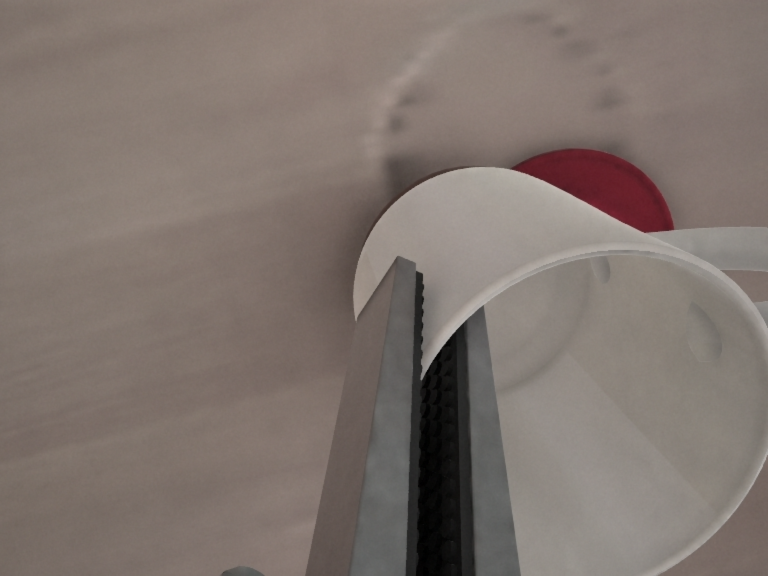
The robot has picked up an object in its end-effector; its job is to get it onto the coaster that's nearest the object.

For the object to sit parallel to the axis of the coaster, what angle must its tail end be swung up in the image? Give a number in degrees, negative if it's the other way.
0
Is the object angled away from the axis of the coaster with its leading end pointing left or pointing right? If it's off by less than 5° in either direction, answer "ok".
ok
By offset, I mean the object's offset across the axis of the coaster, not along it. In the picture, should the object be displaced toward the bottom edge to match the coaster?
Yes
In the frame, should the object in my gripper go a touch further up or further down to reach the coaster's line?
down
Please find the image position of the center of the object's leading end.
(464,273)
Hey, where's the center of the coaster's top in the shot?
(566,268)
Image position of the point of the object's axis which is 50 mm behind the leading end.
(509,328)
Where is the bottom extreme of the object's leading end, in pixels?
(460,371)
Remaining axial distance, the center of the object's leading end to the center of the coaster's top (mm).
12.3 mm
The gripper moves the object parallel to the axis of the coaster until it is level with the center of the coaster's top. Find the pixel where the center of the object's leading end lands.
(455,262)
